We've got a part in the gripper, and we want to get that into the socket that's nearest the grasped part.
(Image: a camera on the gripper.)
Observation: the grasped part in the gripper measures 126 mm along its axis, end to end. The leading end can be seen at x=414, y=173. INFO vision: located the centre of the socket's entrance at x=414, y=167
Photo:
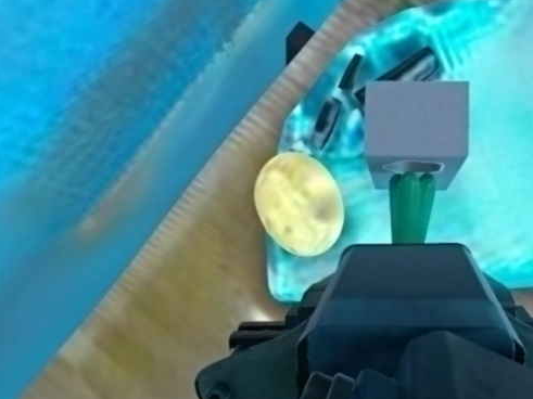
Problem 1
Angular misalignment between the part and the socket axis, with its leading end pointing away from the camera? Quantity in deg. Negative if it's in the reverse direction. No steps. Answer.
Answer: 0
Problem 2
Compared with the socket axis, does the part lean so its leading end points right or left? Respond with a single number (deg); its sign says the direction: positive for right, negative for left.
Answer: 1
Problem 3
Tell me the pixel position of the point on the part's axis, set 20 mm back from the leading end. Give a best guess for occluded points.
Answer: x=411, y=227
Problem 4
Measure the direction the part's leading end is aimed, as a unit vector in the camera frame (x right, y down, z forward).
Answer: [0.05, -1.00, 0.07]
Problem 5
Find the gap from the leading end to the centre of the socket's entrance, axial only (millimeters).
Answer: 2.8 mm
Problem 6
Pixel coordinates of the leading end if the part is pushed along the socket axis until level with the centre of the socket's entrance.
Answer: x=414, y=166
